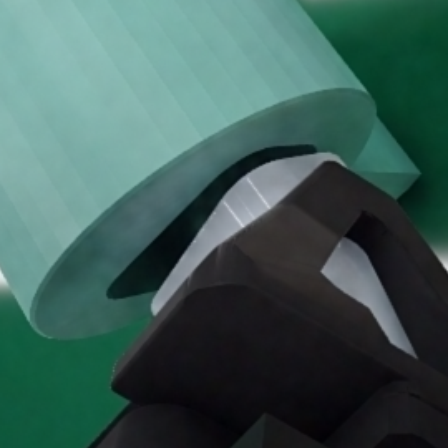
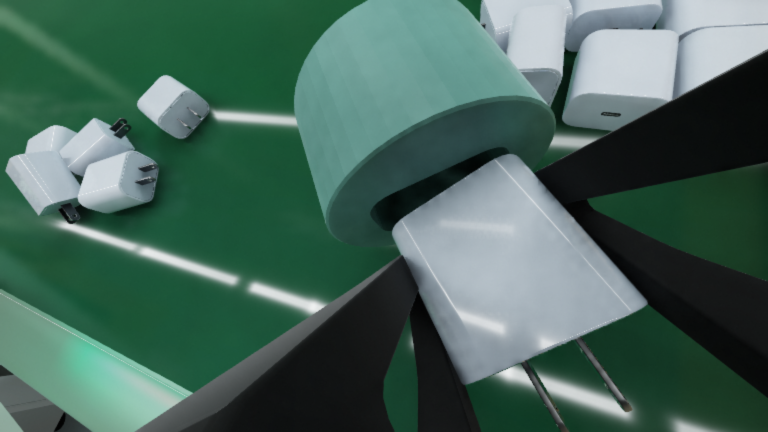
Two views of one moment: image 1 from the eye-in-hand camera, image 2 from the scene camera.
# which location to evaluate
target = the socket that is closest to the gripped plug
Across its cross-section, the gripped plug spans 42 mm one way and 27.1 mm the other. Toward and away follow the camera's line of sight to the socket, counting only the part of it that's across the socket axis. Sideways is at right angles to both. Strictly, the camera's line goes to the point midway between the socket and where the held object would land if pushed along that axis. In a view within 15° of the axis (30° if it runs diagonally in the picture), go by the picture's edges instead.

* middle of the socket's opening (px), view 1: [212, 223]
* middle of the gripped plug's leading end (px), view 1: [242, 233]
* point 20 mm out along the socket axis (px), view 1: [274, 316]
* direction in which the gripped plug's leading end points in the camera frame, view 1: [-0.52, -0.70, 0.48]
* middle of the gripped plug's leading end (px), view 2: [456, 205]
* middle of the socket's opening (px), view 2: [439, 195]
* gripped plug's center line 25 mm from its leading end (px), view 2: [503, 277]
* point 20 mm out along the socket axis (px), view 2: [469, 253]
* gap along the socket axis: 4.7 mm
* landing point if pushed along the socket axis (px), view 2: [449, 192]
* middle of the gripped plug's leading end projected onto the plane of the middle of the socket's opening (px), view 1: [227, 212]
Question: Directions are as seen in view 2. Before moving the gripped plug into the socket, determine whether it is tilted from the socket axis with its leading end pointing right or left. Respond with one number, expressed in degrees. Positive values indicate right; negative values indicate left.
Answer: -5
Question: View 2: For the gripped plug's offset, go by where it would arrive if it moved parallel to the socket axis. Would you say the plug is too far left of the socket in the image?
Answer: No
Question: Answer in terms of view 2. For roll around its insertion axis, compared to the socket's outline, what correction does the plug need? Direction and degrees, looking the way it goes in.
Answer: Clockwise 11°
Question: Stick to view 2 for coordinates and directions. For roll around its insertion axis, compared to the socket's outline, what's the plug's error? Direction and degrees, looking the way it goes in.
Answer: Counterclockwise 11°
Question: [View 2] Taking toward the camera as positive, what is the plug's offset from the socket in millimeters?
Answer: -1.7 mm
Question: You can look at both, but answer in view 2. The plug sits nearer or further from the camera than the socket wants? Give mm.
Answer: Further, 1.7 mm.
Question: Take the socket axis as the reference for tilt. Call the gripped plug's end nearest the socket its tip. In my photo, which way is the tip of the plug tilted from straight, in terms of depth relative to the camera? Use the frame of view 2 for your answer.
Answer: Away from the camera
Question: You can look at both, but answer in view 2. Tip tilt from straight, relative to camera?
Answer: 4° away from the camera.
